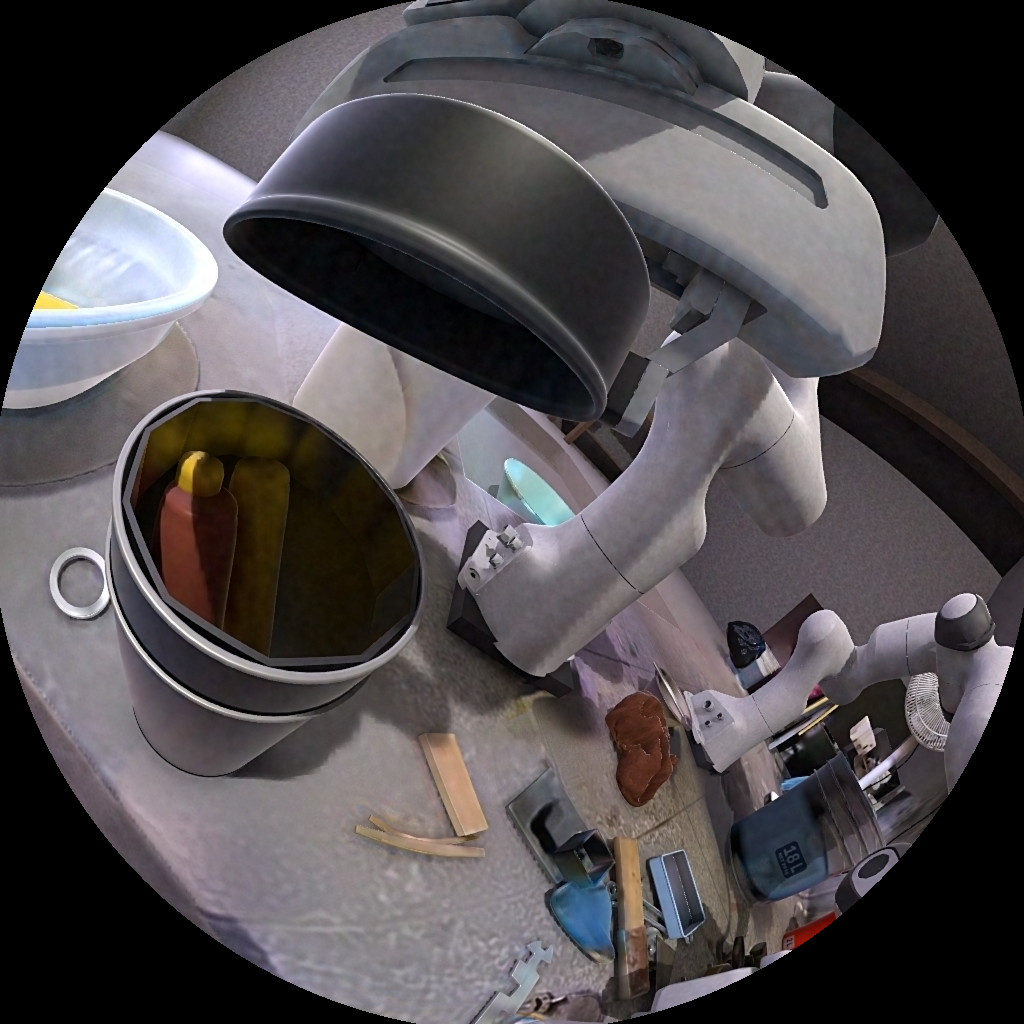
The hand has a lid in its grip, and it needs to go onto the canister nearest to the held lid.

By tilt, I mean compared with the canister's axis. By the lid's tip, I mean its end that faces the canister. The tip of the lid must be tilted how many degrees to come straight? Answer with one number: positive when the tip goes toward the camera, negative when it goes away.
-18°

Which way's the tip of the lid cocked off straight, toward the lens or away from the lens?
Toward

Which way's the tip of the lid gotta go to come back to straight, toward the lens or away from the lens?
Away

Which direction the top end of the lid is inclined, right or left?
It is inclined to the left.

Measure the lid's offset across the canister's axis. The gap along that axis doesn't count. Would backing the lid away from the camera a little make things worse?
Yes

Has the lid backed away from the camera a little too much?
Yes

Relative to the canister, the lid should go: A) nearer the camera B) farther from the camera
A
